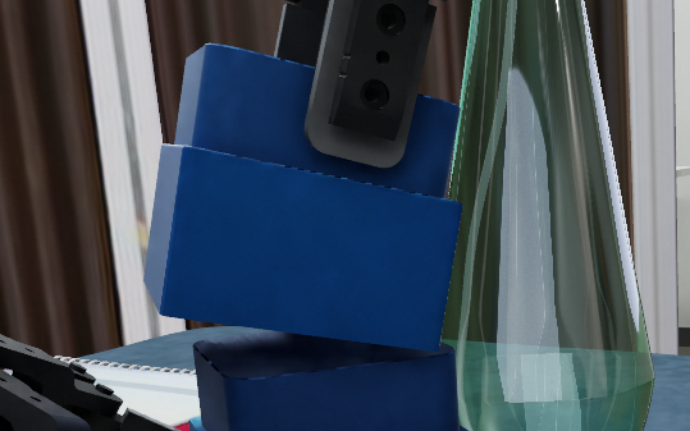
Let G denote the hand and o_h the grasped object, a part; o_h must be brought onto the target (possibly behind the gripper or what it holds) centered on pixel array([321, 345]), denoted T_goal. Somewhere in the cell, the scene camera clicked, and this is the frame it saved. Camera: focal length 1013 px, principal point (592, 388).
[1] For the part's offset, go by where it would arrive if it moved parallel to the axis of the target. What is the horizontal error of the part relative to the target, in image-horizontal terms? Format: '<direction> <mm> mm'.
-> left 8.5 mm

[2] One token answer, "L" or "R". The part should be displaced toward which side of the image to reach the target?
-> R

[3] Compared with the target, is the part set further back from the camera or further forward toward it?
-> Further forward

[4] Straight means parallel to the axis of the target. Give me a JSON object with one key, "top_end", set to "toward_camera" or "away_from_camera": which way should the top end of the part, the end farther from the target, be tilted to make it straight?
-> {"top_end": "toward_camera"}

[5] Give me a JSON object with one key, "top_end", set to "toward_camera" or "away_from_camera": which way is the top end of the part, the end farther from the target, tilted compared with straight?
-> {"top_end": "away_from_camera"}

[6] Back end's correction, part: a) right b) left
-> b

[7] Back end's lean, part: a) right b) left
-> a
